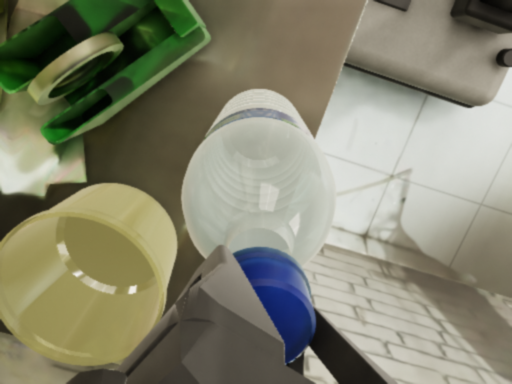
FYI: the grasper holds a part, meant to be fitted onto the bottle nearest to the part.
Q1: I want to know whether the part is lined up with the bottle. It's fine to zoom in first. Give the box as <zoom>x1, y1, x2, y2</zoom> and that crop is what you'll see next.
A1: <zoom>140, 190, 320, 370</zoom>
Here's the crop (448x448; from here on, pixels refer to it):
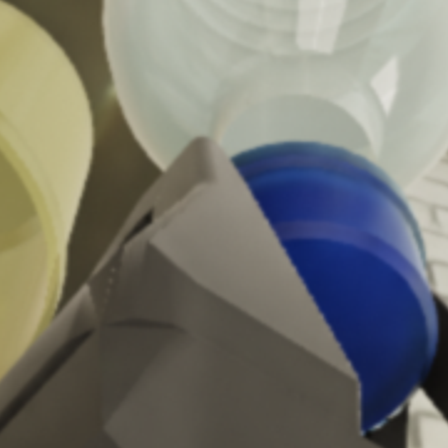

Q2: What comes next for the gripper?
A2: Tilt the part's back end 3 deg to the left, pivoting on its leading end. Then slide it straight on.

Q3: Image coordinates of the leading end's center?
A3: (294,256)

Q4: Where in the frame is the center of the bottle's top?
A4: (295,169)

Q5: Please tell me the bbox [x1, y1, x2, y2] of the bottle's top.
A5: [214, 94, 375, 240]

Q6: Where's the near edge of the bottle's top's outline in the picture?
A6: (295,93)

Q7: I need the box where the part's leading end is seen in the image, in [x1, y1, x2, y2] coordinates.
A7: [166, 141, 420, 362]

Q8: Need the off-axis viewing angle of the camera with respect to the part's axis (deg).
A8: 33 deg

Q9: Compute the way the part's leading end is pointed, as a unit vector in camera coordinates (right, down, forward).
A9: [-0.05, -0.33, 0.94]

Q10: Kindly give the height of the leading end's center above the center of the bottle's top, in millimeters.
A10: 26.4 mm

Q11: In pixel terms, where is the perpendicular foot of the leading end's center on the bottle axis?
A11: (295,254)
